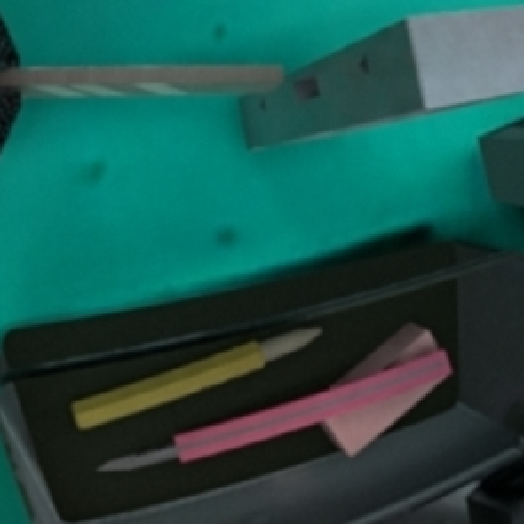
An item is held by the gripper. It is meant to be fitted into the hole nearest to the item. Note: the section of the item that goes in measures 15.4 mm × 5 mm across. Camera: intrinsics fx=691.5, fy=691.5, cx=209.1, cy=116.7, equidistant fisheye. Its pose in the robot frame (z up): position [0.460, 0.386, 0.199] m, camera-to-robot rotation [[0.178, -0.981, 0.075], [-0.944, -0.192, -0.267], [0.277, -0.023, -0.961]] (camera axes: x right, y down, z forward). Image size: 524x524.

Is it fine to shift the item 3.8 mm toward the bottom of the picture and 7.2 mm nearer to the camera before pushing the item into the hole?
Not yet. Tilt the item's tail end 7 degrees toward the bottom of the picture and 6 degrees nearer to the camera, pivoting on its leading end. Turn it 4 degrees clockwise, as seen from its tail end. Then make that move, and guide it straight in.

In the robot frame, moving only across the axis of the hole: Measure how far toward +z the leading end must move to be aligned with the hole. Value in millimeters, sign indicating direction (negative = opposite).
7.2

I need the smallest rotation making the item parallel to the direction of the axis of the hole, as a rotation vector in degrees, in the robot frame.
[6, 2, 8]

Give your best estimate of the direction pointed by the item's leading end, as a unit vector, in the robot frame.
[0.21, -0.97, 0.11]

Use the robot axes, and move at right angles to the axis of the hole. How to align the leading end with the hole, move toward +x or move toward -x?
-x

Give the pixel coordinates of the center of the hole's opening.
(305, 88)

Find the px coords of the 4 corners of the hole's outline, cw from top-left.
(292, 82), (315, 72), (319, 95), (296, 103)

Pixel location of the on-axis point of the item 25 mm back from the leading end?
(193, 80)

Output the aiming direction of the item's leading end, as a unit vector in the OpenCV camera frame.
[0.98, -0.02, 0.17]

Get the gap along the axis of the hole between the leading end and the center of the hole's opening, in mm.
5.3

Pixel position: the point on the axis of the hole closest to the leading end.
(288, 91)

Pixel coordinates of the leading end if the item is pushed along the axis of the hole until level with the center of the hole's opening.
(293, 77)

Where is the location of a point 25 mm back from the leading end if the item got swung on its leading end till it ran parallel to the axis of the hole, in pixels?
(196, 91)

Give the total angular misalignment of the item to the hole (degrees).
10
